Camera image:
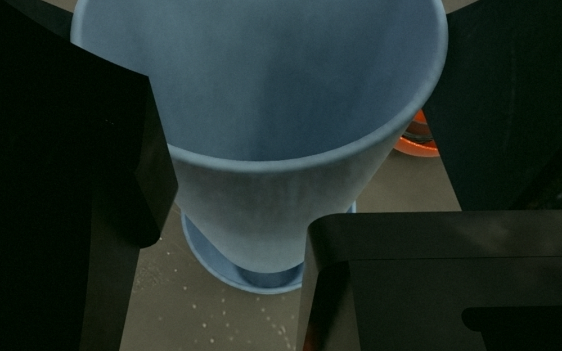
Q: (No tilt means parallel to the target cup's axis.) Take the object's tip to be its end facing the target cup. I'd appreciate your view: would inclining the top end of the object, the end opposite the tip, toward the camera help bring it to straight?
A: Yes
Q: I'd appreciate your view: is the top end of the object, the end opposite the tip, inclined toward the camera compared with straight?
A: No
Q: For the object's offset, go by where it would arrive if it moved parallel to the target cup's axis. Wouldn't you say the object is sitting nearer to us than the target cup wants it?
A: Yes
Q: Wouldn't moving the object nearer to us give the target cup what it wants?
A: No
